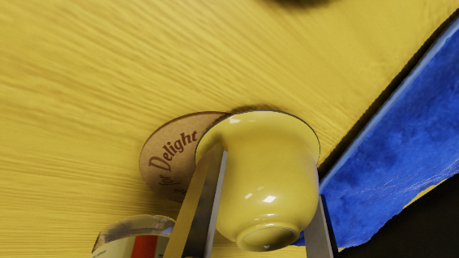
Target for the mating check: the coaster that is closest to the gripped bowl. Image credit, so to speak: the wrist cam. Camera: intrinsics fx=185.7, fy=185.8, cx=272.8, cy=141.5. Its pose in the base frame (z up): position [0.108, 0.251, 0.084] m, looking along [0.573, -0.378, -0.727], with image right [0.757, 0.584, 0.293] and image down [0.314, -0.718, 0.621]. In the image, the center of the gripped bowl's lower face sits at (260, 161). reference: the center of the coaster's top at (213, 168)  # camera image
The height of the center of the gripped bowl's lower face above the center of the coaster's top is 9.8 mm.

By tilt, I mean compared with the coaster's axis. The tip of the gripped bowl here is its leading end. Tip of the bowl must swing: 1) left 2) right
1
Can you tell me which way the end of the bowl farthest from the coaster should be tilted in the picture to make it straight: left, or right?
Right
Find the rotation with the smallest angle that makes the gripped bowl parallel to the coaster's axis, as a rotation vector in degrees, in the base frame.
[-7, 6, 0]
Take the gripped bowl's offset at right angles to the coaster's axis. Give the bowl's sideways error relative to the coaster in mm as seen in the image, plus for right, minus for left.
+34 mm
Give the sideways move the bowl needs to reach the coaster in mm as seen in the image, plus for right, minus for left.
-34 mm
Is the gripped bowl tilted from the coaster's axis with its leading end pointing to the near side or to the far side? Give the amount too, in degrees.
near side, 1°
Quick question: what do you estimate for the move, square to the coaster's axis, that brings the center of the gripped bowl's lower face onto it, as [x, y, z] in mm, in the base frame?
[-22.9, -26.5, 0.0]
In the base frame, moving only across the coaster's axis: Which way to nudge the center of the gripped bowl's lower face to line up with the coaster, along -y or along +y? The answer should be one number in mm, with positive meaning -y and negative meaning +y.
27
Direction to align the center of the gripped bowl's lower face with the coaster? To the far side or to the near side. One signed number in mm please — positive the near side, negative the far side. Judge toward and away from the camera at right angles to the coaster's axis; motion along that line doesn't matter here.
-7
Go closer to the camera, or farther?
Farther.
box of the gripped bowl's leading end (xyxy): [194, 108, 319, 195]
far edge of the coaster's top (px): (225, 202)
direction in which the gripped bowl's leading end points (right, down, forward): [-0.14, -0.66, 0.74]
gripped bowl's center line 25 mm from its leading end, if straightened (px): (269, 188)
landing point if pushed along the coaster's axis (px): (257, 152)
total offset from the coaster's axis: 35 mm
